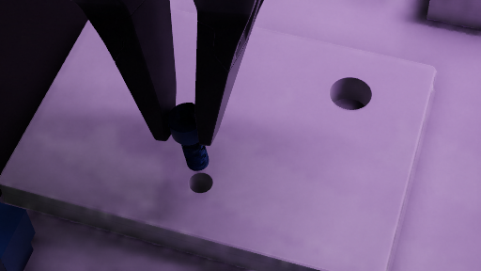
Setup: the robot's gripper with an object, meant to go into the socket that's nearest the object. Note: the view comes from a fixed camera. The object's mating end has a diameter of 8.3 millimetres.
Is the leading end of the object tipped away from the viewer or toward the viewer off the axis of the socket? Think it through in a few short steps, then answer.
If it were straight, the object would be seen about 35° from end-on
It's seen about 34° from end-on
Its top leans 35 - 34 = 1° toward the viewer, so its leading end points away from the viewer
Answer: away
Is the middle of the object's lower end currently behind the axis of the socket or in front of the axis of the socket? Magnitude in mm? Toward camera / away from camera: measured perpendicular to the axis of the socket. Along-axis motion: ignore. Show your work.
Leading end at (198, 162), socket at (200, 182)
Gap along the axis ≈ 13.3 mm
Pushed straight in, it lands at (200, 182)
Its miss has a component of 0.1 px away from the viewer
Scale that way ≈ 2.2 px/mm
Offset = 0.1 / 2.2 = 0.0 mm
Answer: 0.0 mm
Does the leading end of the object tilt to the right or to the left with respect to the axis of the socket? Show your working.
Leading end at (198, 162)
20 mm back along its center line: (189, 131)
If it were straight, that would be at (194, 129)
The difference has a component of 5.4 px to the left
At about 2.87 px/mm, that's 5.4 / 2.87 = 1.9 mm
Its top leans asin(1.9 / 20) = 5° that way, so its leading end points to the right
Answer: right
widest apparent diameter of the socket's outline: 24 px
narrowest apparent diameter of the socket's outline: 20 px
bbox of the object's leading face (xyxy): [187, 153, 209, 172]
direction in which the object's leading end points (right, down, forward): [0.11, 0.56, 0.82]
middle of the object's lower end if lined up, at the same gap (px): (198, 162)
